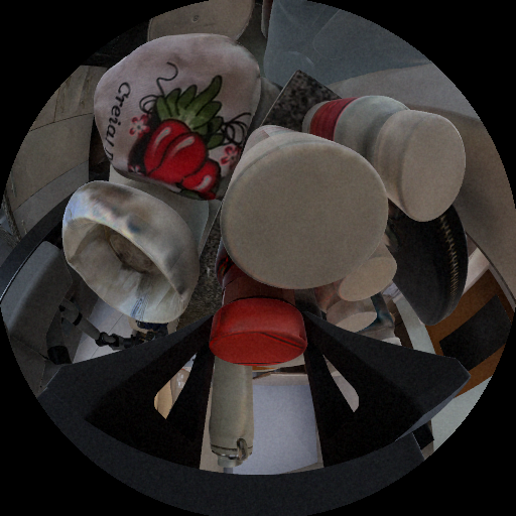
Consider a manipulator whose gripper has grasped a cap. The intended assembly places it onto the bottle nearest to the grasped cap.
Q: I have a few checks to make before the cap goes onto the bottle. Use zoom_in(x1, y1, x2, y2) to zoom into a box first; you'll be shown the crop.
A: zoom_in(160, 260, 330, 430)
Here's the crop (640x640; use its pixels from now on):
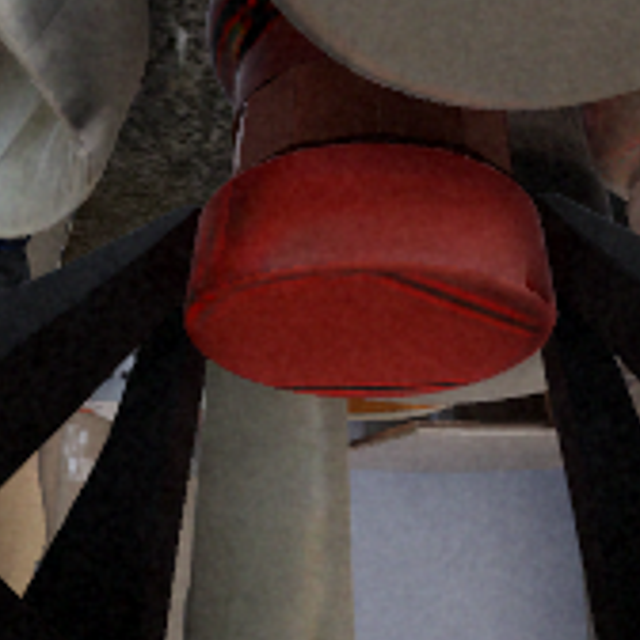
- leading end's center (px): (369, 242)
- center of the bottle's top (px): (373, 214)
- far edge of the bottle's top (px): (374, 270)
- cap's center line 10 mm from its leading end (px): (370, 307)
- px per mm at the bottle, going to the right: 7.1
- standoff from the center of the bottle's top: 5 mm
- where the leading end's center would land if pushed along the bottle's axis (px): (369, 214)
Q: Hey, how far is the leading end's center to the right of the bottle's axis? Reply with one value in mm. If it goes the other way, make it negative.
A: -1
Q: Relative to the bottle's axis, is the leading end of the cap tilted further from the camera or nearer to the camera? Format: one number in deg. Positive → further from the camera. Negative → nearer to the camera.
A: +4
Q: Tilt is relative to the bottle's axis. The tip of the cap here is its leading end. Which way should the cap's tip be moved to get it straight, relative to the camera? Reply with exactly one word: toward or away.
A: toward
